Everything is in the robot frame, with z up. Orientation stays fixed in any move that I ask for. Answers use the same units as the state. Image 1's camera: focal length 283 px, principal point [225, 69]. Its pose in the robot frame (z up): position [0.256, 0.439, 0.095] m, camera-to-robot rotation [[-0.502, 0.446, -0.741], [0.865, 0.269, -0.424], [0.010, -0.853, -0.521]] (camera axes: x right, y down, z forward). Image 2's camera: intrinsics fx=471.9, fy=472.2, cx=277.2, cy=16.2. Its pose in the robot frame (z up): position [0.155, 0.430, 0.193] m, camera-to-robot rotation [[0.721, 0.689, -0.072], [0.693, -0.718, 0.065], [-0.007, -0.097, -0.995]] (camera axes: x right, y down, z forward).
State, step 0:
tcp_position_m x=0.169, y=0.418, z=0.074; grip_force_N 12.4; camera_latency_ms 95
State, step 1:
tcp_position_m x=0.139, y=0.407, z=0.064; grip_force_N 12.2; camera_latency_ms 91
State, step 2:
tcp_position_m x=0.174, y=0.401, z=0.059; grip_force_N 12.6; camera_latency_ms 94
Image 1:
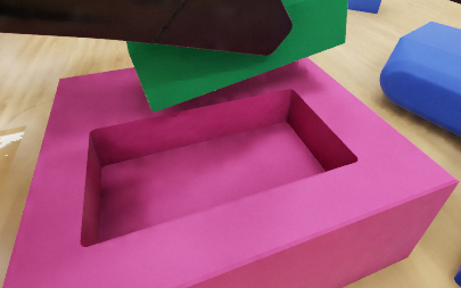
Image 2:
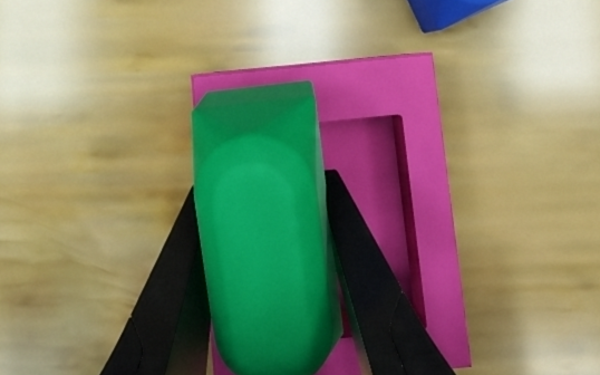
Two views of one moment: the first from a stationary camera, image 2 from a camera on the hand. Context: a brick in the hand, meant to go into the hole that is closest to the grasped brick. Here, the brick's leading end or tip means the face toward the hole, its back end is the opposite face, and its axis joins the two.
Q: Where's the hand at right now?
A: x=0.174, y=0.401, z=0.059
